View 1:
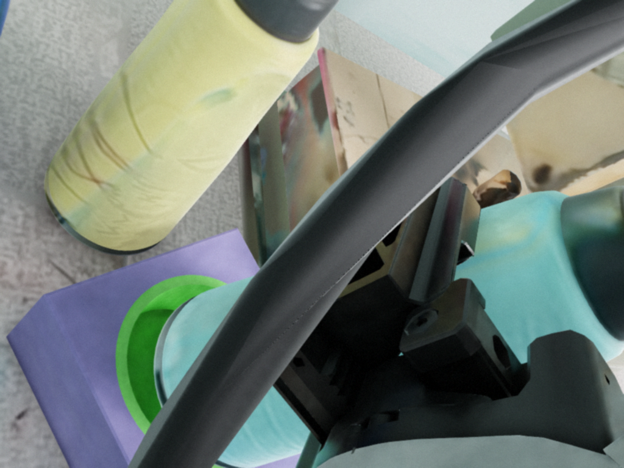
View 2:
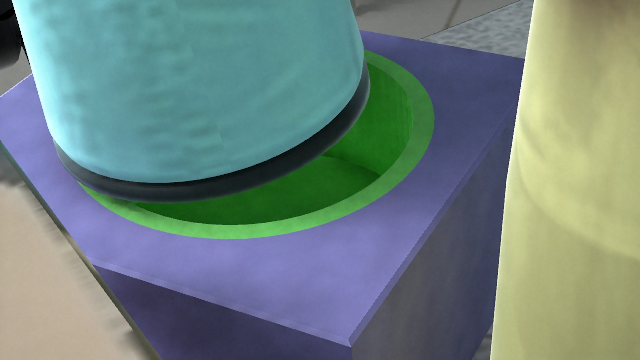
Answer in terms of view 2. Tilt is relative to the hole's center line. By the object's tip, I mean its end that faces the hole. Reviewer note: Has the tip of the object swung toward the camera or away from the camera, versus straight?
The tip has swung 2.2° toward the camera.

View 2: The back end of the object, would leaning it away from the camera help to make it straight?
No

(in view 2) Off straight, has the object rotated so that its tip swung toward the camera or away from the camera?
Toward the camera

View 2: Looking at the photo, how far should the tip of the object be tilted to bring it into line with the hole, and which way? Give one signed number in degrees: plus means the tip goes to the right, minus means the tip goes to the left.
-6.2°

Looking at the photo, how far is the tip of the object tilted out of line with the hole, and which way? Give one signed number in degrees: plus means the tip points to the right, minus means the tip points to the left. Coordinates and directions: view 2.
6.2°

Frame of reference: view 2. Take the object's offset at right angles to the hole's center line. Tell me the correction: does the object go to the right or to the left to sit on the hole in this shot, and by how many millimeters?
To the right, 7.3 millimeters

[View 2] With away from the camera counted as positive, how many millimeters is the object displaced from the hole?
1.8 mm
